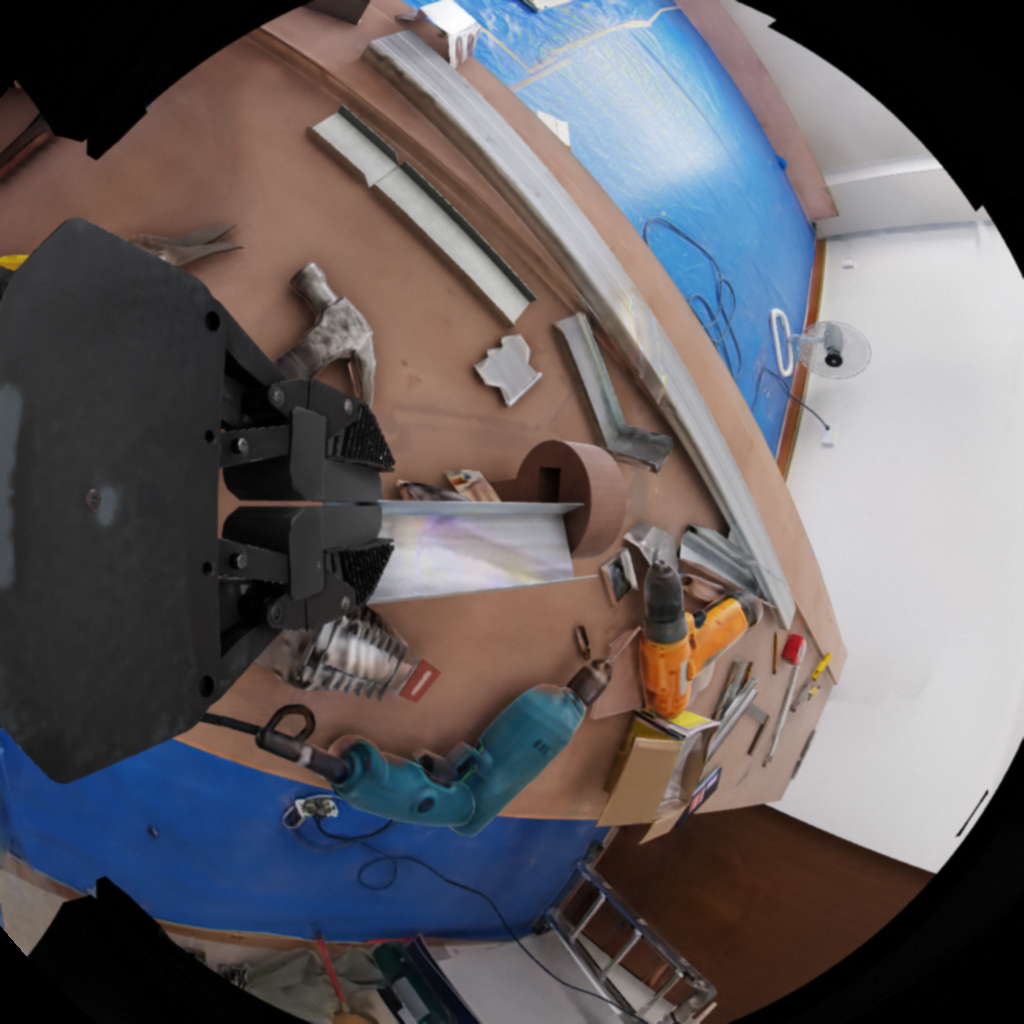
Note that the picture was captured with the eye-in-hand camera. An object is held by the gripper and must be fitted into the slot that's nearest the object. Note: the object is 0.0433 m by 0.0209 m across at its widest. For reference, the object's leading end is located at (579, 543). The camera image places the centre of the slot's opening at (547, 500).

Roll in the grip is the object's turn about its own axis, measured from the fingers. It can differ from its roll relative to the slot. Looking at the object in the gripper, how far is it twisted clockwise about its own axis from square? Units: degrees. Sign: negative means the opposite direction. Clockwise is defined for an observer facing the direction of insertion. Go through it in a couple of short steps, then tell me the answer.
Across its leading end, its midline runs from (572, 508) to (586, 579)
Square in the fingers, that would run from (579, 507) to (578, 579)
So it's rolled about 17° anticlockwise
=> -17

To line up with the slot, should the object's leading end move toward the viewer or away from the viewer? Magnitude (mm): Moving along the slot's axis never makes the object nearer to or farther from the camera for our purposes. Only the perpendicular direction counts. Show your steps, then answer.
Leading end at (579, 543), slot at (547, 500)
Gap along the axis ≈ 1.8 mm
Pushed straight in, it lands at (581, 543)
Its miss has a component of 32.9 px toward the viewer
Scale that way ≈ 1.06 px/mm
Offset = 32.9 / 1.06 = 31.0 mm
=> away, 31.0 mm

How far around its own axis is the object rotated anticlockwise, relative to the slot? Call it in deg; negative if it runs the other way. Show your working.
Across its leading end, its midline runs from (572, 508) to (586, 579)
Matched to the slot, that would run from (582, 507) to (576, 578)
So it's rolled about 23° anticlockwise
=> 23

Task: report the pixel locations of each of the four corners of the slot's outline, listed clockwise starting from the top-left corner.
(539, 466), (560, 467), (556, 536), (535, 531)

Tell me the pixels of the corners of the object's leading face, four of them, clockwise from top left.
(561, 513), (584, 503), (598, 575), (574, 581)

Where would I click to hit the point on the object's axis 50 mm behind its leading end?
(510, 547)

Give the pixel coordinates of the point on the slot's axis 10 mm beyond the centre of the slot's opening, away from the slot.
(535, 500)

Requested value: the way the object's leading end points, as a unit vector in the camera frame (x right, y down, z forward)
[0.81, 0.00, 0.58]

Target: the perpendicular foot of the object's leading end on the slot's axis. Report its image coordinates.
(545, 500)
